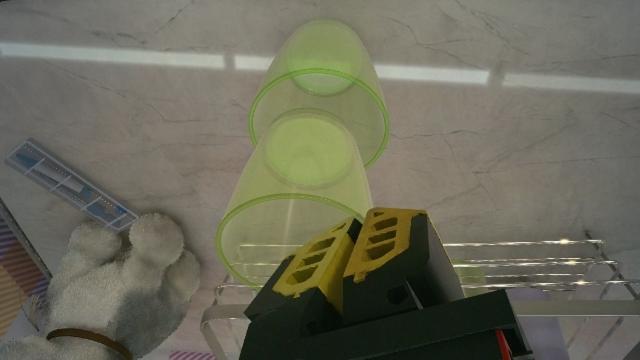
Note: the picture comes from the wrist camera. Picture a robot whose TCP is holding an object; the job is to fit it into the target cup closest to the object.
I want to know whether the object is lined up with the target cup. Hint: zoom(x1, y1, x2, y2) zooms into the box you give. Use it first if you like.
zoom(130, 0, 460, 330)
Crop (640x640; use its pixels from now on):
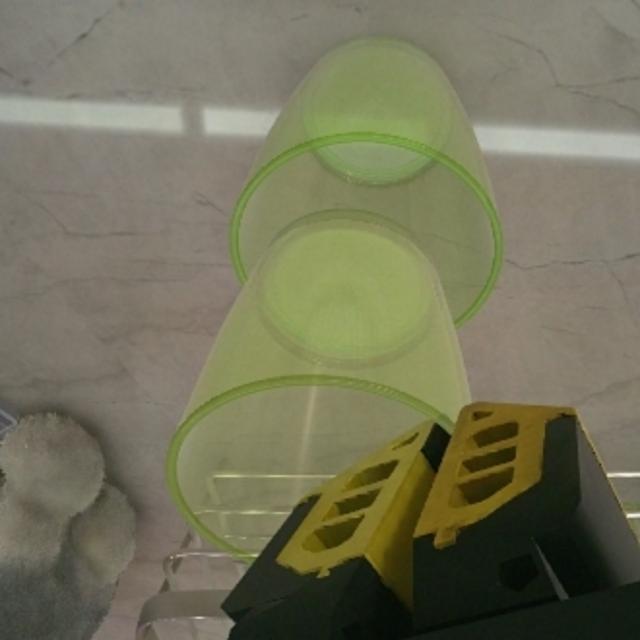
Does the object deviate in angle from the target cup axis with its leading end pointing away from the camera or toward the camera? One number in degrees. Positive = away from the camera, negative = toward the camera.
2
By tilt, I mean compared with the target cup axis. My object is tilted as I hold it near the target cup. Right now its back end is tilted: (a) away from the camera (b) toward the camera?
b
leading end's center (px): [348, 282]
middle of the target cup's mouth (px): [365, 257]
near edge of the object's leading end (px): [354, 206]
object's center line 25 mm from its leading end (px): [342, 337]
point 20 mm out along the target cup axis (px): [362, 300]
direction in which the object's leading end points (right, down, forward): [0.05, -0.67, 0.74]
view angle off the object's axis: 38°
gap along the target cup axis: 8.7 mm
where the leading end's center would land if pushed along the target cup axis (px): [350, 264]
